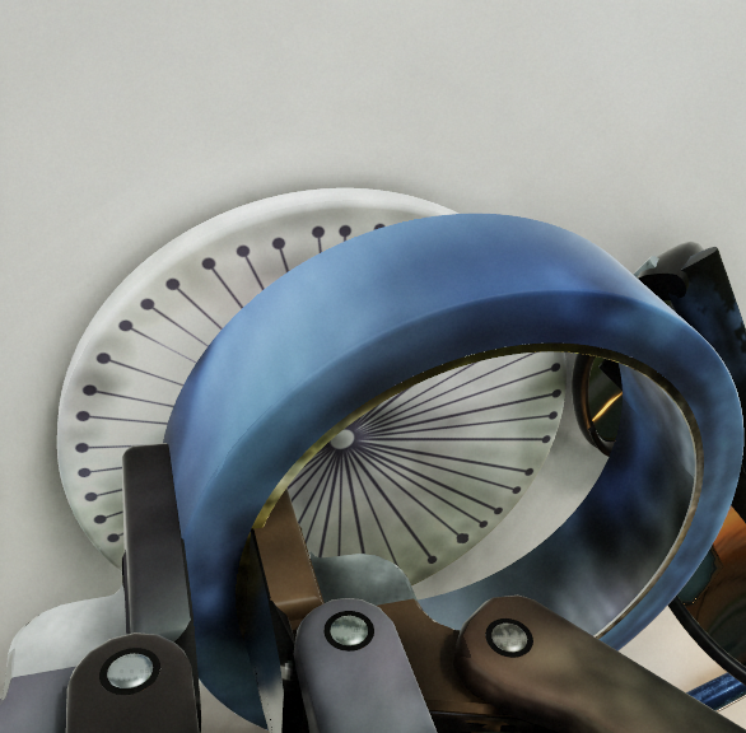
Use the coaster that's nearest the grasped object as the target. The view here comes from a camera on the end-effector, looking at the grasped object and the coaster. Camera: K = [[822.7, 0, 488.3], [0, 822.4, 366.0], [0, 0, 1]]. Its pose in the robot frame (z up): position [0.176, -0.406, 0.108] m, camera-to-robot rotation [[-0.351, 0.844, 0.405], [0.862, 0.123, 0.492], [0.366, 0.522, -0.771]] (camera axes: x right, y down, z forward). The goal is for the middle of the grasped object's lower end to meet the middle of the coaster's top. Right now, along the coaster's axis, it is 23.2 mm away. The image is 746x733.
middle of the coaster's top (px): x=341, y=440
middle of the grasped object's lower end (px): x=440, y=456
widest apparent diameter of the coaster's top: 523 px
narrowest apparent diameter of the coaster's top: 402 px
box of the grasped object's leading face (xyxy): [159, 214, 665, 637]
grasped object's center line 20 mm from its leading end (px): x=480, y=532
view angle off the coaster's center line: 39 degrees
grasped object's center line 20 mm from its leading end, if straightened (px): x=479, y=531
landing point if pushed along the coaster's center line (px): x=403, y=387
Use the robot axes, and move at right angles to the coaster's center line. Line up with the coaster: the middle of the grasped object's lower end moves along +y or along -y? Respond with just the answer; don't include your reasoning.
-y
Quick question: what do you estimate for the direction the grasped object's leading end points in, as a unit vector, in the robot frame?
[-0.02, -0.02, -1.00]
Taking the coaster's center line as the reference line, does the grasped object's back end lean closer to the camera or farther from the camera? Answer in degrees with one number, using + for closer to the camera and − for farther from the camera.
-1
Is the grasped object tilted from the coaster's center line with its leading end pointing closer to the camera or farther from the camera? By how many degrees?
closer, 1 degree
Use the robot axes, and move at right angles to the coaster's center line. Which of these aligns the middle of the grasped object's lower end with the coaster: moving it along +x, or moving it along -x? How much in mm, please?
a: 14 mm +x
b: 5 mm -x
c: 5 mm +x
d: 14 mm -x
a
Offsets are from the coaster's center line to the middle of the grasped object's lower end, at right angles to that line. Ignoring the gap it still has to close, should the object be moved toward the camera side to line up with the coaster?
No
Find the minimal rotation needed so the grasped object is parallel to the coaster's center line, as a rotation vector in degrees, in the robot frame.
[1, -1, 0]
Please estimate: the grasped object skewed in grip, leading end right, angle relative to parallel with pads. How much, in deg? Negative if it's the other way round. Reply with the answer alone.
0
